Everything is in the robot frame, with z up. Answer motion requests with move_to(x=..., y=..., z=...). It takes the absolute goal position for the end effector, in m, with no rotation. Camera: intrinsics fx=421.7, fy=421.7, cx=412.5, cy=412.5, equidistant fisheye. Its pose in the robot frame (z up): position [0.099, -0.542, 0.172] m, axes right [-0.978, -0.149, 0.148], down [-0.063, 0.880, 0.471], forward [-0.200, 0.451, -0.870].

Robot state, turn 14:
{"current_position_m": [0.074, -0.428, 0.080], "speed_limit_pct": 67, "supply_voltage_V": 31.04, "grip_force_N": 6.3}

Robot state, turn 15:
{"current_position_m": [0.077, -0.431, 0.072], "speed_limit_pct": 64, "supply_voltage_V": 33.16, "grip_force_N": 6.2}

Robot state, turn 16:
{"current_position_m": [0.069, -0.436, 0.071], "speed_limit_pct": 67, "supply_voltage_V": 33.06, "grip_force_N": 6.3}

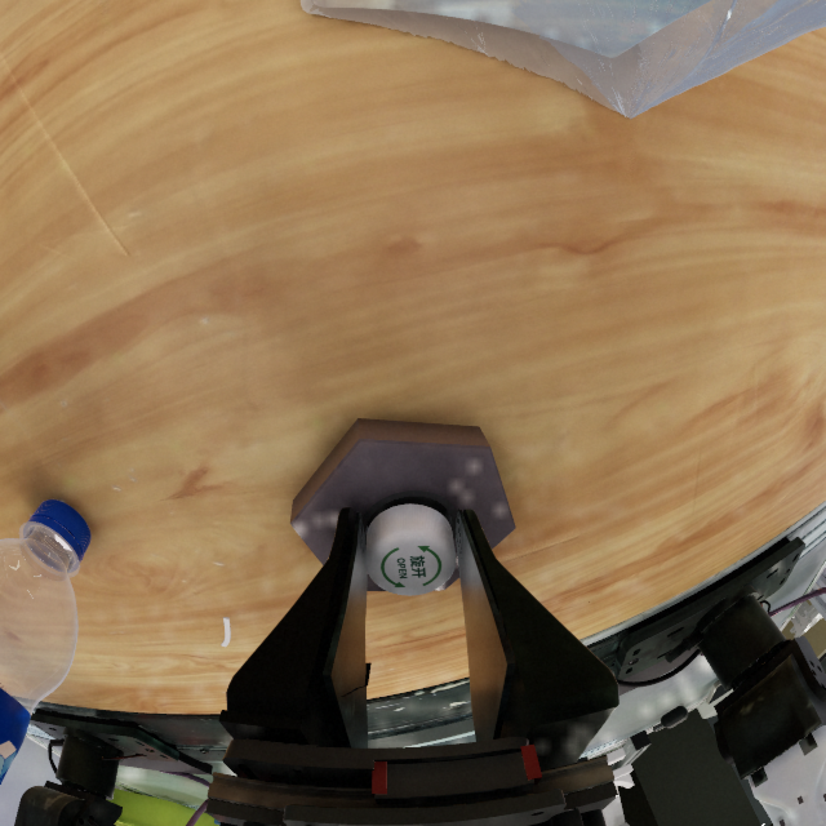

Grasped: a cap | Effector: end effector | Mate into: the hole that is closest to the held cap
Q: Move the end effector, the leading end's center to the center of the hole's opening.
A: move_to(x=0.068, y=-0.436, z=0.066)
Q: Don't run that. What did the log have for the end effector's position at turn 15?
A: [0.077, -0.431, 0.072]
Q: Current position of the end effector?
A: [0.069, -0.436, 0.071]
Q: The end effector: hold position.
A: move_to(x=0.069, y=-0.436, z=0.071)
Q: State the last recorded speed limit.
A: 67%
